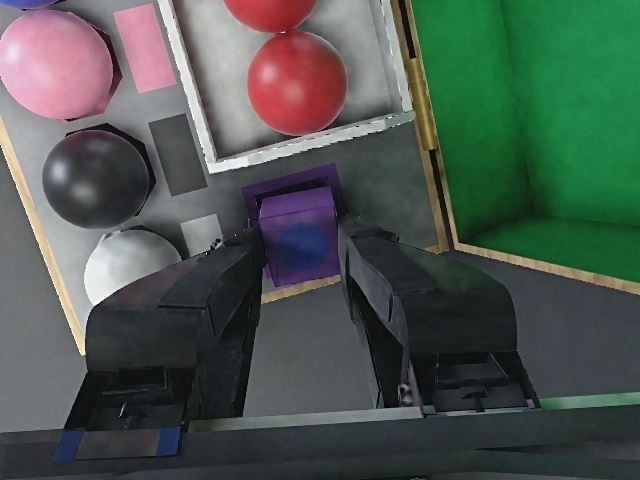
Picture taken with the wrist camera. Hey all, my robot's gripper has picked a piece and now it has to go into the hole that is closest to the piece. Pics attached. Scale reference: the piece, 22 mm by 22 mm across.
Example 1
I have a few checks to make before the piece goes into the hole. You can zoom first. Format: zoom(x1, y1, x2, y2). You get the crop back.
zoom(230, 140, 400, 310)
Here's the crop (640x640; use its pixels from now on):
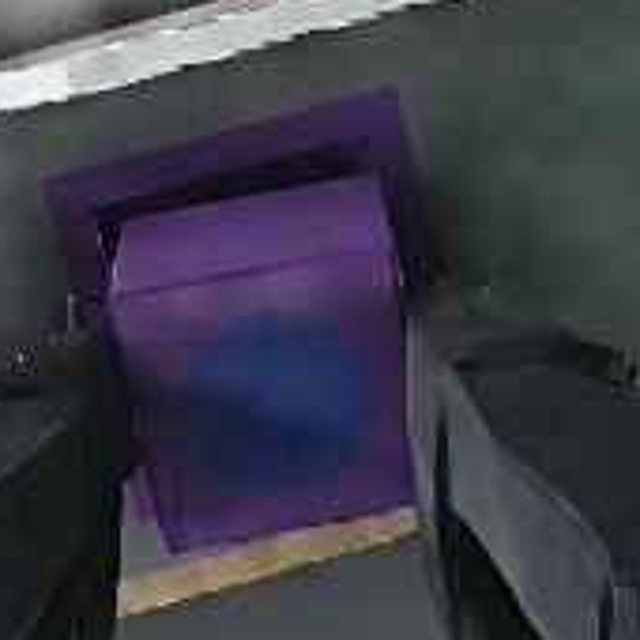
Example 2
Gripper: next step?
Swing the piece's back end 5° right and 8° up in the image, pivoting on its leading end. Roll it 2° counterclockwise, as seen from its back end. Then push it straight in.
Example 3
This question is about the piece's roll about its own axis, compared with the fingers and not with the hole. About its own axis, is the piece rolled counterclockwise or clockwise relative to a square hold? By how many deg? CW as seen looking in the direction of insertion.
Counterclockwise, 8°
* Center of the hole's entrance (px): [265, 308]
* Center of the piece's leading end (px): [273, 315]
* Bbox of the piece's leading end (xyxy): [120, 170, 419, 454]
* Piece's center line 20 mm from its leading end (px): [276, 395]
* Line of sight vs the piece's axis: 18°
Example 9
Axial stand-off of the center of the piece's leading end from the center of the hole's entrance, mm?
Unclear when looking along the axis: about 0 to 15 mm. A side view would help.
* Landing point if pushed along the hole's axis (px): [267, 306]
